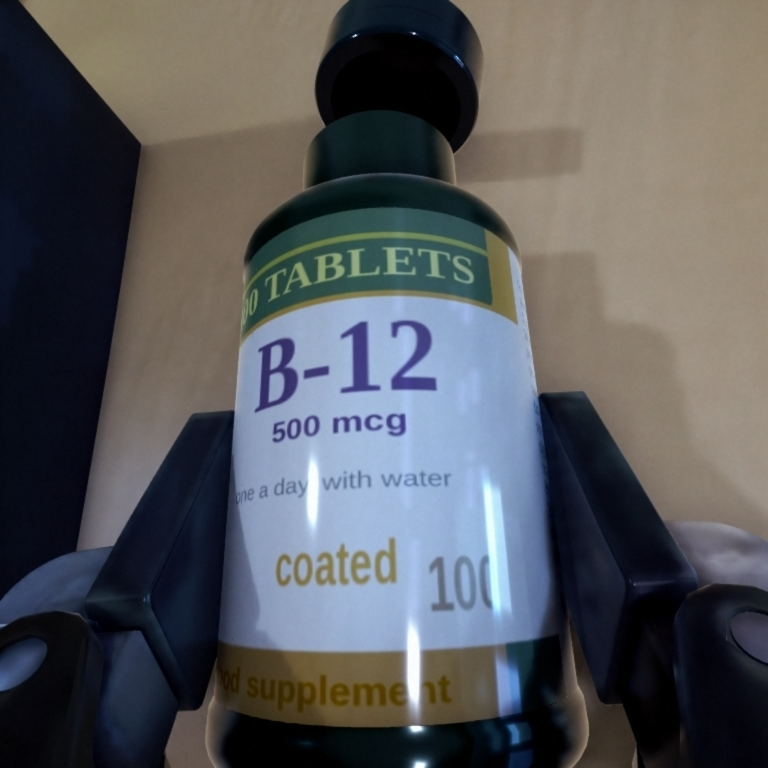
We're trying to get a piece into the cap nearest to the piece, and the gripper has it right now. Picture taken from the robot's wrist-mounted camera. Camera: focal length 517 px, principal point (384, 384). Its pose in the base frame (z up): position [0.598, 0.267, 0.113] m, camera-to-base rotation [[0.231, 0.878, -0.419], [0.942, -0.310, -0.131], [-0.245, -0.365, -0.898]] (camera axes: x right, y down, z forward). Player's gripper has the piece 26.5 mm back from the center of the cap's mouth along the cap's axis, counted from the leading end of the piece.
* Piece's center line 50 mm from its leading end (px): (386, 404)
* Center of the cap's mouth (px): (395, 111)
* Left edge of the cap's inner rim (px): (330, 96)

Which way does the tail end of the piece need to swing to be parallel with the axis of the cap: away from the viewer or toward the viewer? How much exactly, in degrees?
Away, 2°

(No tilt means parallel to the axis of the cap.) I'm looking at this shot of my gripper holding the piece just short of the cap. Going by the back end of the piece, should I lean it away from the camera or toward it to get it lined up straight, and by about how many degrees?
Away from the camera, 2°

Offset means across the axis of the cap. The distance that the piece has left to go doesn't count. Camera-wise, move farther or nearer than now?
Farther

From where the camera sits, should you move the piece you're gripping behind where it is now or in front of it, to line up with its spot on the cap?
Behind

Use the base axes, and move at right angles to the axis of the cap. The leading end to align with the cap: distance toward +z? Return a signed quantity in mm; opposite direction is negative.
-8

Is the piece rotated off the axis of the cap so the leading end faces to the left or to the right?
Left

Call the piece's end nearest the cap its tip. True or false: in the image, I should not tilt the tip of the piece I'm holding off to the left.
True

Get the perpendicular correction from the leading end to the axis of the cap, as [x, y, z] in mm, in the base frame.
[-0.9, -2.3, -8.4]

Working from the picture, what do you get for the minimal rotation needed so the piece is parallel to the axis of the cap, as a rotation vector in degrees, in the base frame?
[-1, -2, -10]
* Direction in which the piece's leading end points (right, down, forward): [-0.03, -0.94, 0.34]
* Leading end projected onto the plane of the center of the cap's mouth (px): (397, 78)
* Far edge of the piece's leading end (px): (370, 220)
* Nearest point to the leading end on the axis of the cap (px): (378, 201)

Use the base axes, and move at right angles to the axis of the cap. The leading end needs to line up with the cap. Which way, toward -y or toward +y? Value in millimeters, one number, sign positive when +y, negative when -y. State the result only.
-2
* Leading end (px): (379, 172)
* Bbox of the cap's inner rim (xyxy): [330, 49, 460, 160]
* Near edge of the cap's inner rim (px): (406, 51)

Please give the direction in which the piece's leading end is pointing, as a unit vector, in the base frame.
[-0.97, 0.22, 0.04]
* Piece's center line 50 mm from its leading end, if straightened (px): (334, 402)
